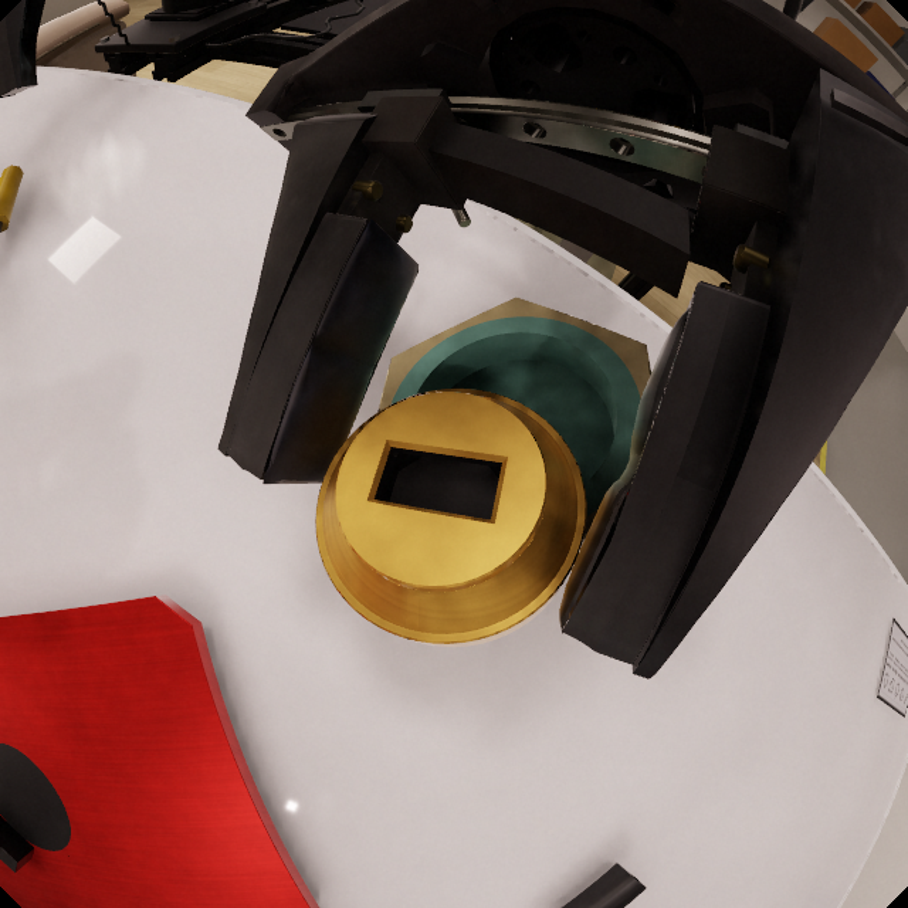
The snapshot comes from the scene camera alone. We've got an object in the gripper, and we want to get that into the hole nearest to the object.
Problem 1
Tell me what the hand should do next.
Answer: Tilt the object's back end 7° left, pivoting on its leading end. Move the object 17.9 mm right and 20.1 mm farther from the camera. Then guide it straight in.

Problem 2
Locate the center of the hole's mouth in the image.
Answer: (509, 411)

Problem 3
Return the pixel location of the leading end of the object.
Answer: (453, 521)

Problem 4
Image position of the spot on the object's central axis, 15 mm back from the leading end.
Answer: (439, 485)

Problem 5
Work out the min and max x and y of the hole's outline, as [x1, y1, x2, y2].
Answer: [408, 333, 616, 514]

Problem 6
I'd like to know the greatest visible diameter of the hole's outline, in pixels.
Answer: 211 px

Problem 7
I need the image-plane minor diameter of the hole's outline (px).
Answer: 178 px

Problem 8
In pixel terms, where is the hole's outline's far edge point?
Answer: (472, 342)

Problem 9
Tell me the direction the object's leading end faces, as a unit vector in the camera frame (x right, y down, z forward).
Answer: [0.13, 0.48, 0.87]

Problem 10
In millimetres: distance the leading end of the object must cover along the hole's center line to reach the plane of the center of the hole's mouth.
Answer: 6.6 mm

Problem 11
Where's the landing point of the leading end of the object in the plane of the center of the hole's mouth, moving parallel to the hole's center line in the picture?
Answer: (462, 532)

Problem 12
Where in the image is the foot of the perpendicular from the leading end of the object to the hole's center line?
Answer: (504, 393)
